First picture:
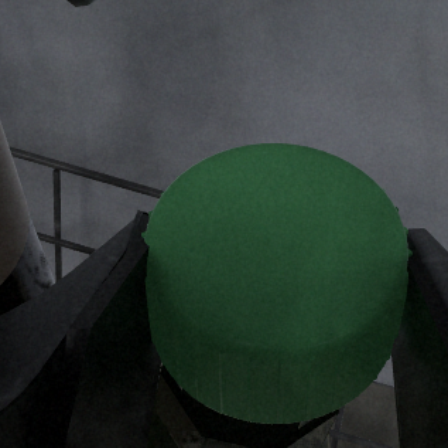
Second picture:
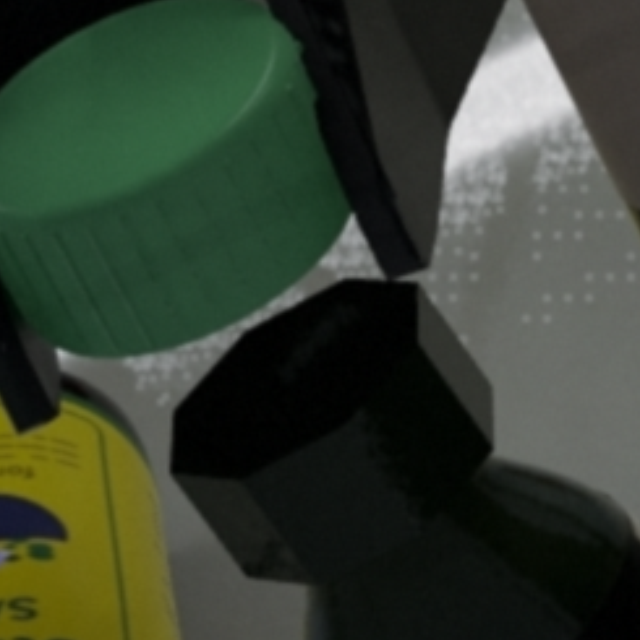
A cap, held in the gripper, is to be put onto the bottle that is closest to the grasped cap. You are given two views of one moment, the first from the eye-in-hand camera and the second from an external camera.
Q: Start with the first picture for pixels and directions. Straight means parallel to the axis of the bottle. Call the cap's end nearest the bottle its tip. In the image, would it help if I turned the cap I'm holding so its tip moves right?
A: No

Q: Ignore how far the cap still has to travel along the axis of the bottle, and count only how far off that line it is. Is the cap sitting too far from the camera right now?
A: No

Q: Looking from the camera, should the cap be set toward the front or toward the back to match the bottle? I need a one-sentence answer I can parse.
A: It should be set toward the back.

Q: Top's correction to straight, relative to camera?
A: 3.3° toward the camera.

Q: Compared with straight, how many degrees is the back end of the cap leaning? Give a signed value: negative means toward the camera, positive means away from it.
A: +3.3°
